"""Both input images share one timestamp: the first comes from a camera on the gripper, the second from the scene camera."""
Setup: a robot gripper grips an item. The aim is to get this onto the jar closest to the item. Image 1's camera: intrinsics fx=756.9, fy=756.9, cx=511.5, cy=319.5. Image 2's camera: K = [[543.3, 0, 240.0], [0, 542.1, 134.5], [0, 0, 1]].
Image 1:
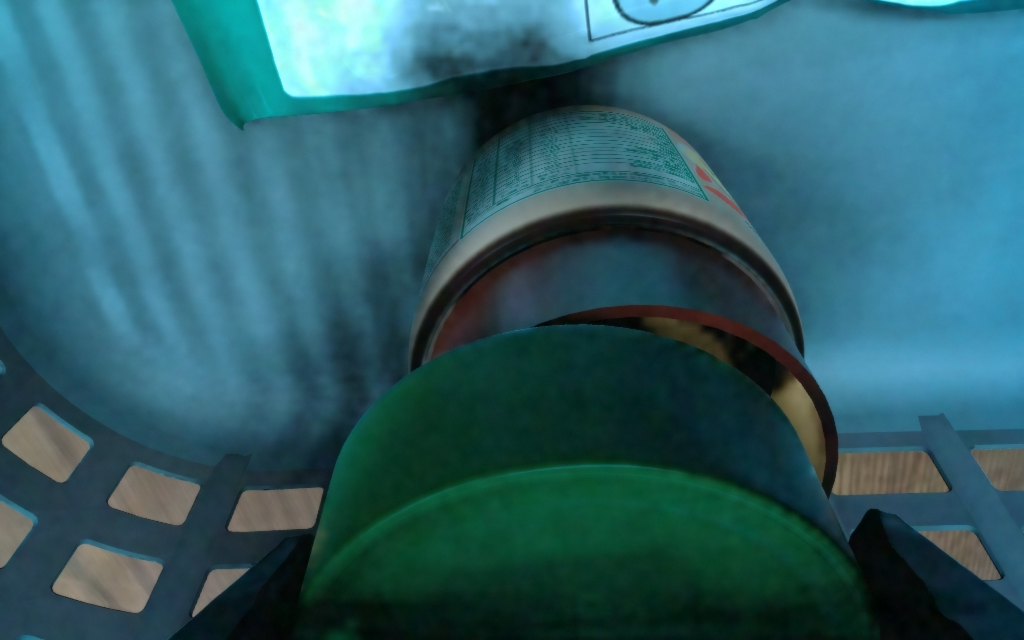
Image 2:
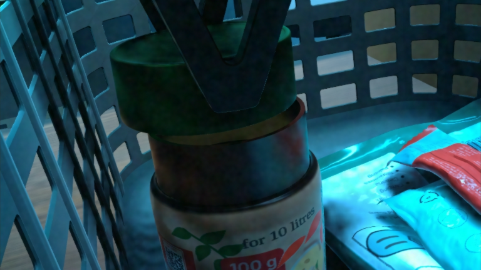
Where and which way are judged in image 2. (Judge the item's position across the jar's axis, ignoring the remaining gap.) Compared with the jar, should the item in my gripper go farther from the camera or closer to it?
It should go closer to the camera.
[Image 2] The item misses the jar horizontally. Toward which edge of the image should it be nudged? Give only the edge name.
right
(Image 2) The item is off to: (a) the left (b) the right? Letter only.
a
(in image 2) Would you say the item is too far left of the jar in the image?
Yes
